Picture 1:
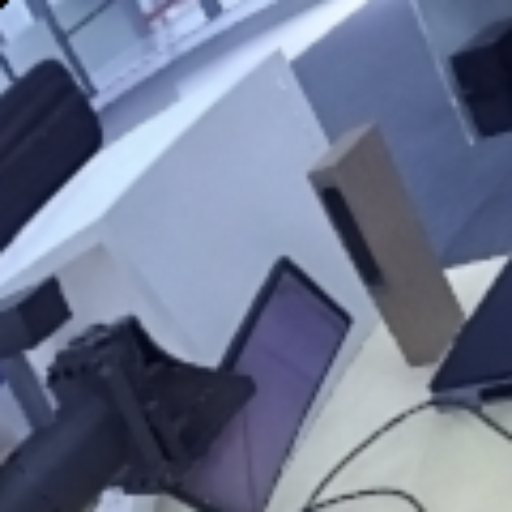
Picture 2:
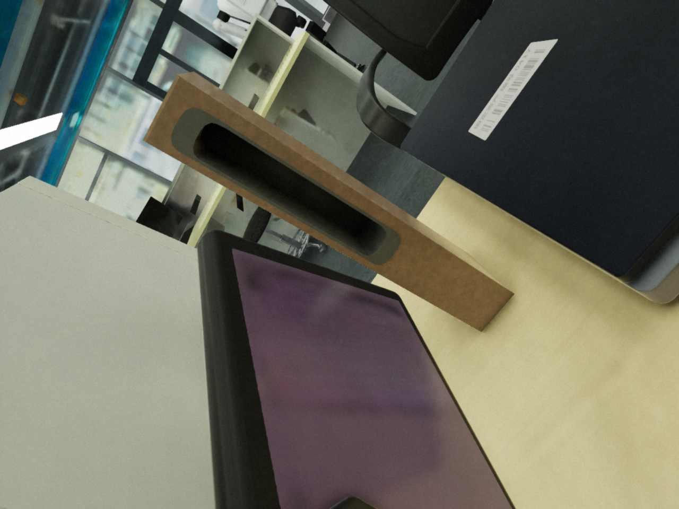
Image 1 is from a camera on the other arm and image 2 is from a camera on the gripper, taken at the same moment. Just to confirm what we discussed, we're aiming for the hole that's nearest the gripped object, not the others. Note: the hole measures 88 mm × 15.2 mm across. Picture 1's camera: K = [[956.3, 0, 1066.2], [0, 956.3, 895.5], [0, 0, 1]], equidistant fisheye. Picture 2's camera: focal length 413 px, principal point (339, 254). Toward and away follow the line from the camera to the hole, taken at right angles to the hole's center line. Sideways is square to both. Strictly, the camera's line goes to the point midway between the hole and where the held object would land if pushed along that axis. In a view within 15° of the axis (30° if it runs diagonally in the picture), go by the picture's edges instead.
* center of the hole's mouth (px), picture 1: (353, 238)

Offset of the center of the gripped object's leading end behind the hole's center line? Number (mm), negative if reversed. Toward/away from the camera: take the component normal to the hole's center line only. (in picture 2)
16
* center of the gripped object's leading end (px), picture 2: (311, 270)

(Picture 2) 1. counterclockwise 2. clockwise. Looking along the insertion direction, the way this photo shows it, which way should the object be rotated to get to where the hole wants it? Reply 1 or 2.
2
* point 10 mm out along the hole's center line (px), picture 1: (346, 247)
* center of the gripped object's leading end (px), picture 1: (318, 287)
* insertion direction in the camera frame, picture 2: [-0.20, -0.41, 0.89]
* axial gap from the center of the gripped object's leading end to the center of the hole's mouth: 36 mm

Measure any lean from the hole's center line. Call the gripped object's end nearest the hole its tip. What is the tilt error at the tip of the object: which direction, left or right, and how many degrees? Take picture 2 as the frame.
Left, 1.7°

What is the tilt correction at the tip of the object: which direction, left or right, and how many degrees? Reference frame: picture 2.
Right, 1.7°

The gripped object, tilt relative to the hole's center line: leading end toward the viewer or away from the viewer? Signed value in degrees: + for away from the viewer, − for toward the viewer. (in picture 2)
-18.0

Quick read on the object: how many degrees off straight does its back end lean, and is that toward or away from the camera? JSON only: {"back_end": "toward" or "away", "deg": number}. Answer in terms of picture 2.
{"back_end": "away", "deg": 18.0}
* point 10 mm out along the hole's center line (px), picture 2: (301, 203)
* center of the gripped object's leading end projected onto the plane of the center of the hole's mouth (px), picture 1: (344, 252)
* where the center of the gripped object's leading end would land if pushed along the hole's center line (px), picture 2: (300, 232)
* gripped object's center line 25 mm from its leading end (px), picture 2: (331, 325)
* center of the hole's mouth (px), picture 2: (298, 195)
